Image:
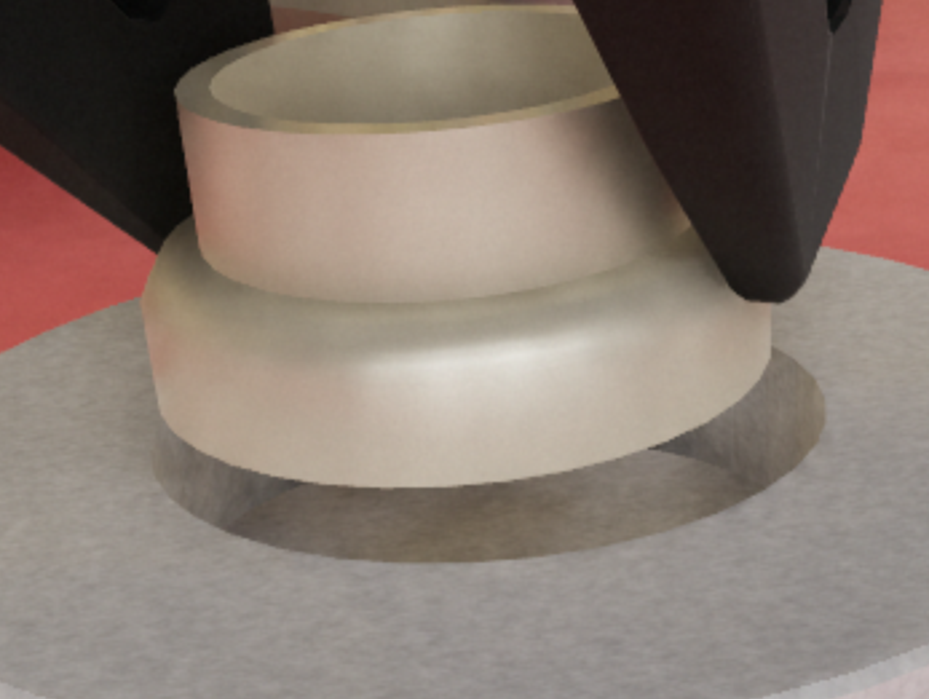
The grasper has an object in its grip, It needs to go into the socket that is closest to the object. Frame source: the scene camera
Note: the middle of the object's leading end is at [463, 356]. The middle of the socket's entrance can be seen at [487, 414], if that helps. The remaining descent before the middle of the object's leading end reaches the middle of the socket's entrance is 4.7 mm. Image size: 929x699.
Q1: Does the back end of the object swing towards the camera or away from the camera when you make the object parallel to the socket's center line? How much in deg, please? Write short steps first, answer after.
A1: Lower end at [463, 356]
10 mm back along its center line: [448, 198]
If it were straight, that would be at [449, 197]
The difference has a component of 0.9 px towards the camera
At about 4.58 px/mm, that's 0.9 / 4.58 = 0.2 mm
Its back end leans asin(0.2 / 10) = 1° that way, so its lower end points away from the camera
Answer: away, 1°
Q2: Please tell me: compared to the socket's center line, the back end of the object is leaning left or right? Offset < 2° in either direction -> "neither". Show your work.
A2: Lower end at [463, 356]
10 mm back along its center line: [448, 198]
If it were straight, that would be at [449, 197]
The difference has a component of 1.8 px left
At about 16.76 px/mm, that's 1.8 / 16.76 = 0.1 mm
Its back end leans asin(0.1 / 10) = 1° that way, so its lower end points right
Answer: neither
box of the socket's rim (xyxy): [153, 304, 826, 563]
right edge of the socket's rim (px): [821, 388]
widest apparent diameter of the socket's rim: 674 px
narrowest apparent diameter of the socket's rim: 254 px
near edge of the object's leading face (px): [471, 484]
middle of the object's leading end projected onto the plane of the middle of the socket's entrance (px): [468, 427]
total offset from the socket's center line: 2.2 mm
